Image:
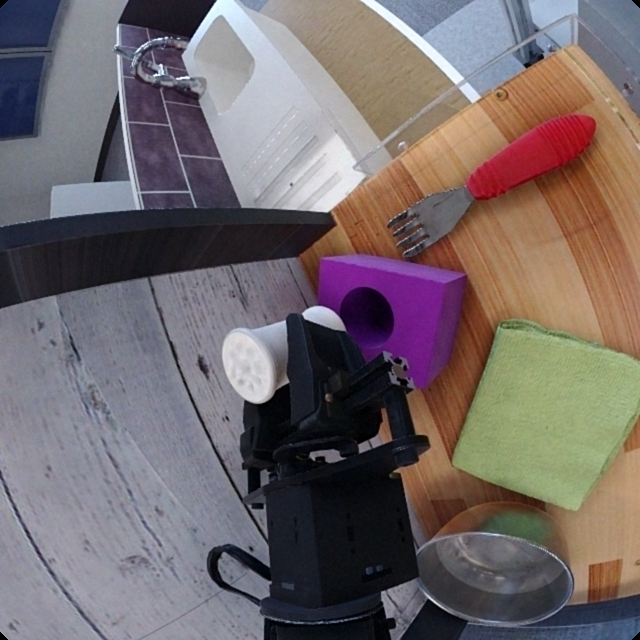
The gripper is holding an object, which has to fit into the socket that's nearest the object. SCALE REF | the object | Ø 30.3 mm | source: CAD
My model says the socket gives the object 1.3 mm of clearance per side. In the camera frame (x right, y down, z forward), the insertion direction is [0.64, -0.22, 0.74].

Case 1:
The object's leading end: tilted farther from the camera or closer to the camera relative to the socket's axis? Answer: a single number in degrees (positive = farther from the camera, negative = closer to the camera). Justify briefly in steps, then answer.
Leading end at (322, 335)
50 mm back along its center line: (245, 367)
If it were straight, that would be at (241, 367)
The difference has a component of 4.1 px closer to the camera
At about 1.33 px/mm, that's 4.1 / 1.33 = 3.1 mm
Its tail end leans asin(3.1 / 50) = 4° that way, so its leading end points farther from the camera
Final answer: 4

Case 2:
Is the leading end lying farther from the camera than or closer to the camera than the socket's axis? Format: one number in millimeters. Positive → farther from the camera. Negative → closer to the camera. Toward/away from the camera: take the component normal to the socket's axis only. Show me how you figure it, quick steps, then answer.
Leading end at (322, 335), socket at (365, 318)
Gap along the axis ≈ 19.6 mm
Pushed straight in, it lands at (345, 326)
Its miss has a component of 21.3 px farther from the camera
Scale that way ≈ 1.51 px/mm
Offset = 21.3 / 1.51 = 14.1 mm
Final answer: 14.1
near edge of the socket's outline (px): (391, 307)
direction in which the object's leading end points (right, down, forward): [0.59, -0.20, 0.78]
